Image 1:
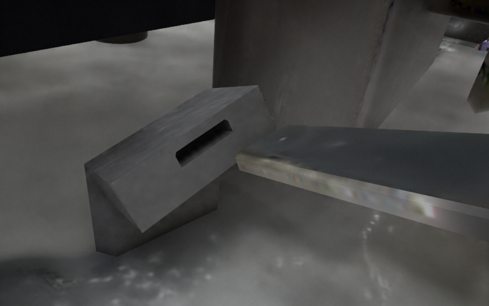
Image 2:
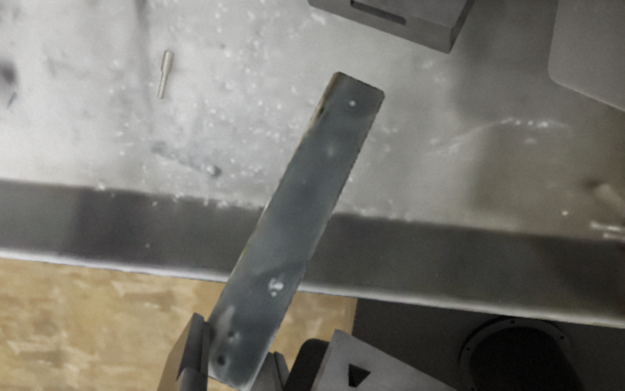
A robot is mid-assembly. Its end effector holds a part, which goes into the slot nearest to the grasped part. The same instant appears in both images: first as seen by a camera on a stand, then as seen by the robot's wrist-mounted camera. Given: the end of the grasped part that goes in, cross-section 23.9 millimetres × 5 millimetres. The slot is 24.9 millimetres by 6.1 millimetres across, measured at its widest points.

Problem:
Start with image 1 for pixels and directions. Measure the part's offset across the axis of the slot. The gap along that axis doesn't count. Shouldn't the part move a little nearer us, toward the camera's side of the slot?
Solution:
Yes

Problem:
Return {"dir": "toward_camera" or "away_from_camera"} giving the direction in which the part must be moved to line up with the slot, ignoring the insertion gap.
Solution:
{"dir": "toward_camera"}

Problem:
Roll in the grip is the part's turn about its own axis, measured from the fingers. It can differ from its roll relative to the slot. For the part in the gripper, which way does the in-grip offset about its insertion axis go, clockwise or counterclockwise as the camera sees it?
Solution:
counterclockwise

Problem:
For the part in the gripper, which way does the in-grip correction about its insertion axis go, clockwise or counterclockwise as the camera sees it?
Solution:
clockwise

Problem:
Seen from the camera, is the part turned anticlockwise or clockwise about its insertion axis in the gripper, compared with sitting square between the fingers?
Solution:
Anticlockwise

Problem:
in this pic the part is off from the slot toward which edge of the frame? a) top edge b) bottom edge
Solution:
a

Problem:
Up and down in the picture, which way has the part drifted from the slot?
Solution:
Up

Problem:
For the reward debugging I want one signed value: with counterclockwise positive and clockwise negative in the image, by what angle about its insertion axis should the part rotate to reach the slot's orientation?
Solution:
6.6°
